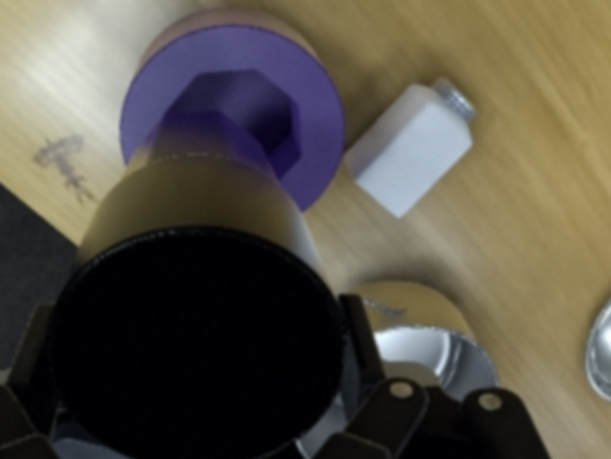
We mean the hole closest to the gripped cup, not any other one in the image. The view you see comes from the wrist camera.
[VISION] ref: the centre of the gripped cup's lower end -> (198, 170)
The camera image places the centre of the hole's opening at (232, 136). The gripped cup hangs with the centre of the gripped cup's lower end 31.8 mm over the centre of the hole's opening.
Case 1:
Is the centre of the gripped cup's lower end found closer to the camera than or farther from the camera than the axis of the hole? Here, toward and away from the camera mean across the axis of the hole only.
farther

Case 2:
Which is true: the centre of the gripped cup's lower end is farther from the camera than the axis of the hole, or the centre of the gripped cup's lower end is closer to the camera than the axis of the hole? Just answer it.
farther

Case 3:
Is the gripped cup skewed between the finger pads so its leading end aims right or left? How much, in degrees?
1.2 degrees left

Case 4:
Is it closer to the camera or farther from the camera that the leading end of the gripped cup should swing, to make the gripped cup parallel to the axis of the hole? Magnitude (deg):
0.7 degrees closer
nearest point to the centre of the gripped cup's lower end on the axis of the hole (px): (235, 162)
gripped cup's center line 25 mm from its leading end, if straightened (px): (197, 195)
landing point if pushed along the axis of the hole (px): (199, 143)
